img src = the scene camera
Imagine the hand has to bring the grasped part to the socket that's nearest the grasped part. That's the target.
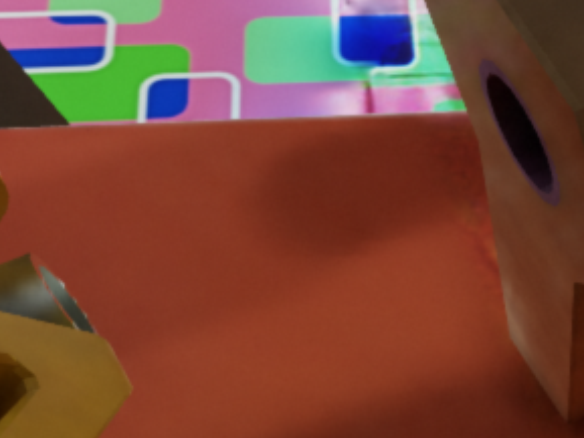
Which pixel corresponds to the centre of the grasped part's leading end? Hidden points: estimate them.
(69, 305)

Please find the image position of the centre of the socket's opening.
(519, 135)

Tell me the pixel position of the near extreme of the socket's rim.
(535, 129)

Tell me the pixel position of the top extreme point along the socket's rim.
(488, 73)

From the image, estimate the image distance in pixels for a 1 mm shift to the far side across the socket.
3.1

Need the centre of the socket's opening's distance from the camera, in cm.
7.9 cm

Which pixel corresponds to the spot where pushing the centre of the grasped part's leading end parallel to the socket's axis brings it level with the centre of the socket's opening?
(502, 121)

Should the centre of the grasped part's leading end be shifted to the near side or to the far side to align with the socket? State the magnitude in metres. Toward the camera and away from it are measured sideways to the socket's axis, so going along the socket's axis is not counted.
Near side, 0.0030 m

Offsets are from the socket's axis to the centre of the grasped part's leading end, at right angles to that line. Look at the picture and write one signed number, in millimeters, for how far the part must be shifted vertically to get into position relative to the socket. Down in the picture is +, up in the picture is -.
+1.4 mm

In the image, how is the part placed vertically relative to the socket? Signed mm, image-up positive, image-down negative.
+1.4 mm

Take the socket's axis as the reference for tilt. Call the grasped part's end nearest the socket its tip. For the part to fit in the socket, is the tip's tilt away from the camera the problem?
Yes

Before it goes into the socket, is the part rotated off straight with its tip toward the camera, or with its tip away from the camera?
It's rotated with its tip away from the camera.

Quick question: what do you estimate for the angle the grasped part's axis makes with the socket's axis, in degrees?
2 degrees
